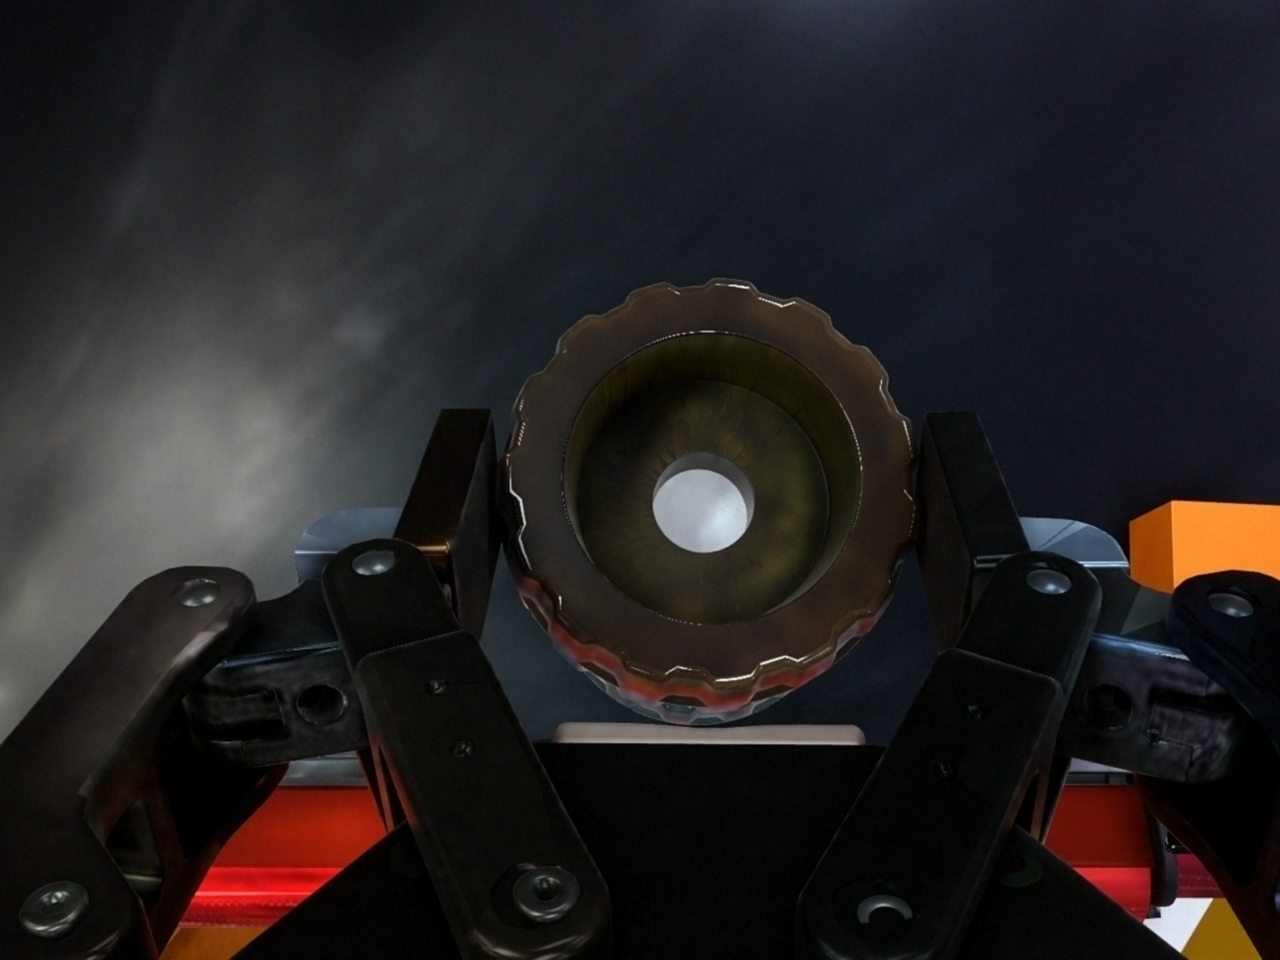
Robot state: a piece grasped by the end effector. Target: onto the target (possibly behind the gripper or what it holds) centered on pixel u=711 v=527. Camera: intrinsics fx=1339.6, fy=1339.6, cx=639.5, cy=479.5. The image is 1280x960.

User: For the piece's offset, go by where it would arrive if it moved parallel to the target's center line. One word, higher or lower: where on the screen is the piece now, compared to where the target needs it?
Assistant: higher
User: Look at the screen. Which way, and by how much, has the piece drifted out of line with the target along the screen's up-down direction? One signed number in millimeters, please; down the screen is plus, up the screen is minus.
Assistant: -0.8 mm
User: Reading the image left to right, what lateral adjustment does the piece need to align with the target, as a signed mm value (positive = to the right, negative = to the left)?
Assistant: +2.5 mm
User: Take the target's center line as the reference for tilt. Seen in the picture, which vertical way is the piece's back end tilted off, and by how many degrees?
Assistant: Up, 2°
